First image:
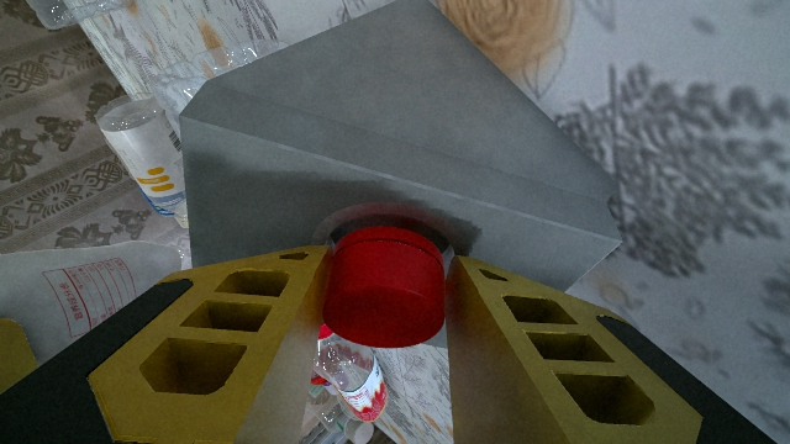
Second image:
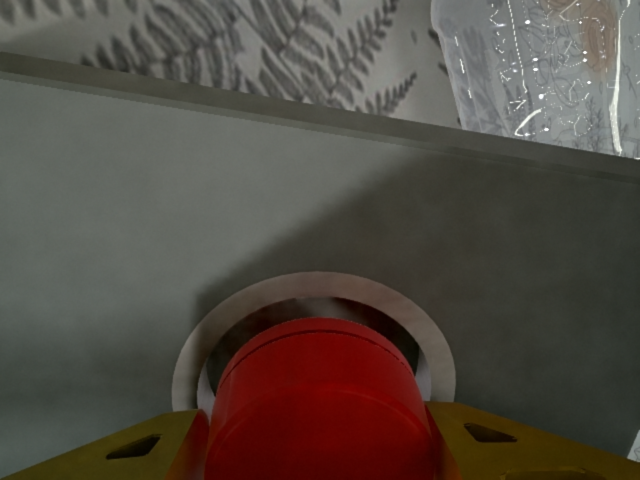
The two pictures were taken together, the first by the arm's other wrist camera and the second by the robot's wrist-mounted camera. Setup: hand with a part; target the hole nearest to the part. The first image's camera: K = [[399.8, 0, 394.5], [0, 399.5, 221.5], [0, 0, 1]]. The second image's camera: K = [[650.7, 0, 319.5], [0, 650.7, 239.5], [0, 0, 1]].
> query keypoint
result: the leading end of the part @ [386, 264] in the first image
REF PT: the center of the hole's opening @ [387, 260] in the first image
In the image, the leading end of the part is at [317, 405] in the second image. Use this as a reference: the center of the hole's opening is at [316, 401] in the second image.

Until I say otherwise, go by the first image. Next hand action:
It's lined up and straight, so guide it straight in.
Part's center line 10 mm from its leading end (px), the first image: [383, 296]
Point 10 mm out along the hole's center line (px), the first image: [385, 292]
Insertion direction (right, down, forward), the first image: [0.05, -0.72, 0.69]
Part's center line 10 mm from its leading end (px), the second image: [320, 451]
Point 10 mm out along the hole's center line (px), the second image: [318, 446]
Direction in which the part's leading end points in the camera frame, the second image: [-0.04, -0.36, 0.93]
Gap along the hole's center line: 1.2 mm
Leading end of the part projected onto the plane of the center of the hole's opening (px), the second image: [317, 400]
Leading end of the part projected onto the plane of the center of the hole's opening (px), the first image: [387, 260]
